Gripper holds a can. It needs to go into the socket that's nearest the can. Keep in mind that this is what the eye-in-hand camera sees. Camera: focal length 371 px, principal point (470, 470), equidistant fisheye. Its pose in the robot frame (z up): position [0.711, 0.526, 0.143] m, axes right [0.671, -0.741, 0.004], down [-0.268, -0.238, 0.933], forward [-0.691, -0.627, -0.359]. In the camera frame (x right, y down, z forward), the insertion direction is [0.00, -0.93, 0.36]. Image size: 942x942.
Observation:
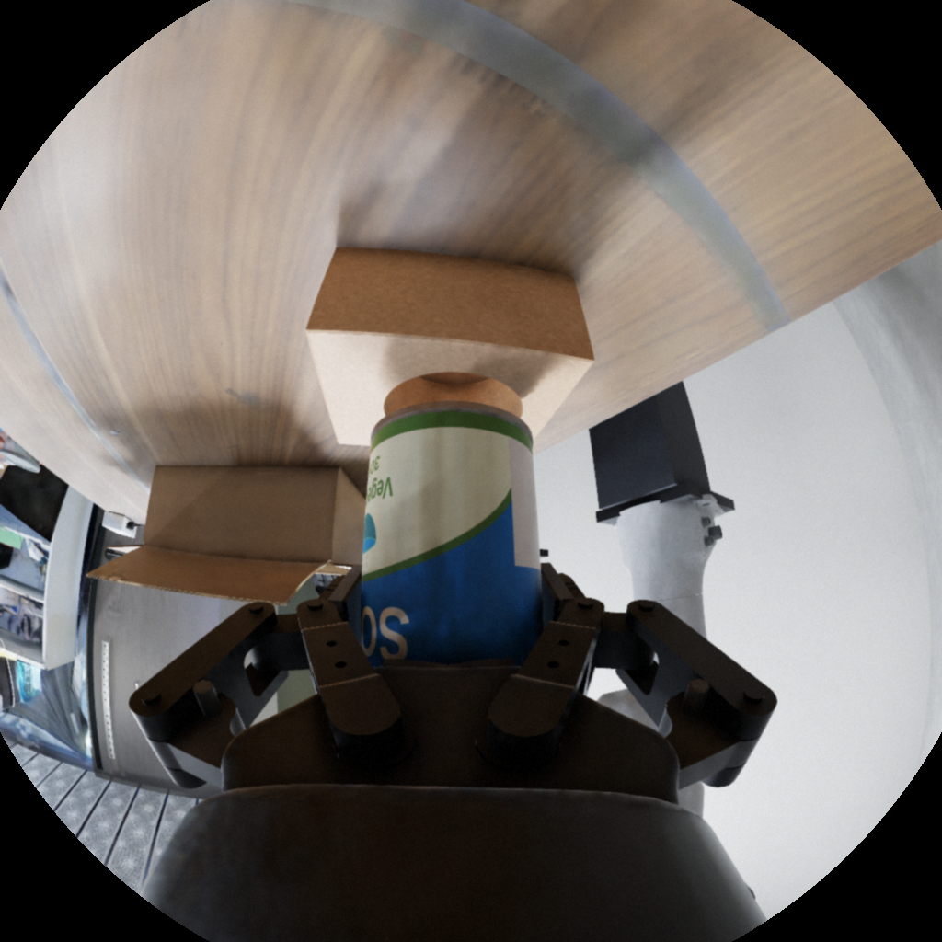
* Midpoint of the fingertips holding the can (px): (452, 587)
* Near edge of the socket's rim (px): (454, 371)
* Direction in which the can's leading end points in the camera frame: [-0.01, -0.93, 0.37]
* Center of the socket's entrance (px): (453, 413)
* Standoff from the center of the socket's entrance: 25.0 mm
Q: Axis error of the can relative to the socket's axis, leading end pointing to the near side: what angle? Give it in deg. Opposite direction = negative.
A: -1
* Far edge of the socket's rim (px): (452, 442)
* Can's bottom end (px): (451, 443)
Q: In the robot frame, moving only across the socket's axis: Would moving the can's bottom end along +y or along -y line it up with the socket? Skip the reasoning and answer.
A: -y
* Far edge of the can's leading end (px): (451, 473)
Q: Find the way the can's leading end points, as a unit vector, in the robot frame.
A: [-0.02, 0.00, -1.00]
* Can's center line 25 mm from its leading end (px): (451, 502)
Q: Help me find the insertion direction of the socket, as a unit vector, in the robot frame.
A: [0.00, 0.00, -1.00]
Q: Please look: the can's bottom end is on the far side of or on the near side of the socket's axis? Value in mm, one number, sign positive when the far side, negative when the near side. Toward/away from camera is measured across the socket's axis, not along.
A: -18.2
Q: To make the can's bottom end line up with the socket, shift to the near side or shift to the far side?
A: Far side
